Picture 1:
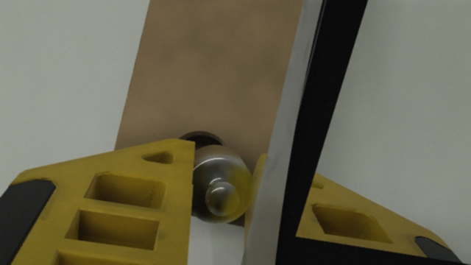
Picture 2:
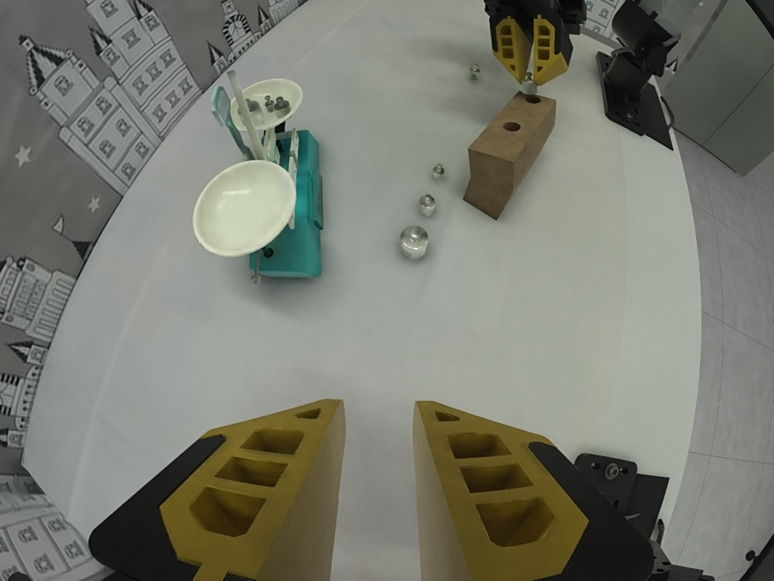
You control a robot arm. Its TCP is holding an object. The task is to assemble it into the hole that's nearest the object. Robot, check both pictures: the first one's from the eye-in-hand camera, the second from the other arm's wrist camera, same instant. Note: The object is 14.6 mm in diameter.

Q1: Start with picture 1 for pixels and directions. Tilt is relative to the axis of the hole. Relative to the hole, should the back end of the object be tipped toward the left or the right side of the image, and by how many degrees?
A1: Toward the left side, 5 degrees

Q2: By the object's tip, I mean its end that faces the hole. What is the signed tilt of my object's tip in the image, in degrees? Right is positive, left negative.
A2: -5°

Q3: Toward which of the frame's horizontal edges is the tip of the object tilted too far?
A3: Toward the top edge

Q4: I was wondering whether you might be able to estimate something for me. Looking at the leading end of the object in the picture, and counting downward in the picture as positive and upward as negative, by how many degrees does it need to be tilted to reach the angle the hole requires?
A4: +13°

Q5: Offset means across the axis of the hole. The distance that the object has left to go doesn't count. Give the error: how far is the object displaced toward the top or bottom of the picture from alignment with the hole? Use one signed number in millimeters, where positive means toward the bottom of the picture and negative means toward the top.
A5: +3.0 mm

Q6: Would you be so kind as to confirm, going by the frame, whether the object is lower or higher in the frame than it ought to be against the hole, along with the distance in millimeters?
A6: Lower, 3.0 mm
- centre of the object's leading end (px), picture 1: (213, 175)
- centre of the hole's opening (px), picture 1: (199, 163)
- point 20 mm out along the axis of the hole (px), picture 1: (197, 160)
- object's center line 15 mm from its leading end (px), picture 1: (219, 193)
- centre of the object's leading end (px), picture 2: (530, 93)
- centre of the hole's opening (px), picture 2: (533, 99)
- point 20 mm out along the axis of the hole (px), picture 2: (533, 81)
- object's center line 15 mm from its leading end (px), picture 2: (529, 78)
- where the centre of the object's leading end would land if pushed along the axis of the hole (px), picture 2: (530, 98)
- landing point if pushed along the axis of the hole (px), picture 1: (213, 176)

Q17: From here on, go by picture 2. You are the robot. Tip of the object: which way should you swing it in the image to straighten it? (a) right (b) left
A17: b

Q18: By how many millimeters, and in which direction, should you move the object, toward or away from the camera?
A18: 3.3 mm toward the camera
